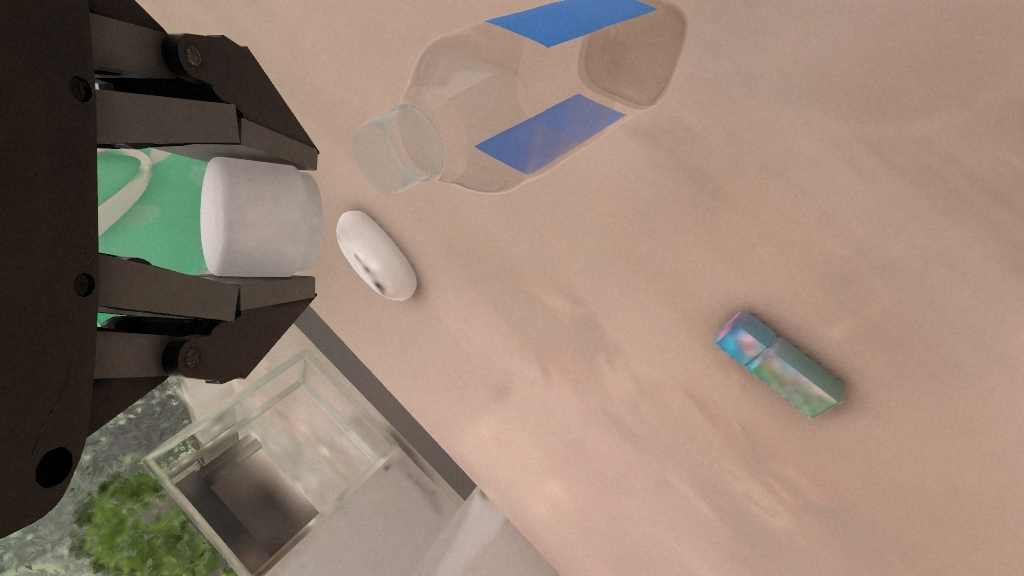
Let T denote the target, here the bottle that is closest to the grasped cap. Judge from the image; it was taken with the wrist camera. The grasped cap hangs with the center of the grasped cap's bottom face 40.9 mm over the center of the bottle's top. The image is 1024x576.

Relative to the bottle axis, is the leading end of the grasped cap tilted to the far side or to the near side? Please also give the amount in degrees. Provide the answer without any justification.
near side, 4°

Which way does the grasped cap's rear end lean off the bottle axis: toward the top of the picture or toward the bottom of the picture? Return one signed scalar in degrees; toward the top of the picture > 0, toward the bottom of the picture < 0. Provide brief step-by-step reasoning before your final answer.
Leading end at [305, 222]
20 mm back along its center line: [229, 217]
If it were straight, that would be at [242, 252]
The difference has a component of 37.8 px toward the top of the picture
At about 3.9 px/mm, that's 37.8 / 3.9 = 9.7 mm
Its rear end leans asin(9.7 / 20) = 29° that way, so its leading end points toward the bottom of the picture
=> +29

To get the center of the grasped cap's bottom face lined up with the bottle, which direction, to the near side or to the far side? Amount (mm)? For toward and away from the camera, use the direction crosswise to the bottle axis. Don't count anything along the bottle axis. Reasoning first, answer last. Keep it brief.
Leading end at [305, 222], bottle at [382, 158]
Gap along the axis ≈ 40.9 mm
Pushed straight on, it lands at [405, 173]
Its miss has a component of 14.3 px to the near side
Scale that way ≈ 1.68 px/mm
Offset = 14.3 / 1.68 = 8.5 mm
=> far side, 8.5 mm

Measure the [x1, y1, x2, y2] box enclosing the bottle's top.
[356, 120, 409, 193]

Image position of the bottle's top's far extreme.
[363, 167]

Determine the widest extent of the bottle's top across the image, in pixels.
79 px

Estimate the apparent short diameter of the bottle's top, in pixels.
43 px

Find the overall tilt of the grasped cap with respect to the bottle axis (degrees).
29°
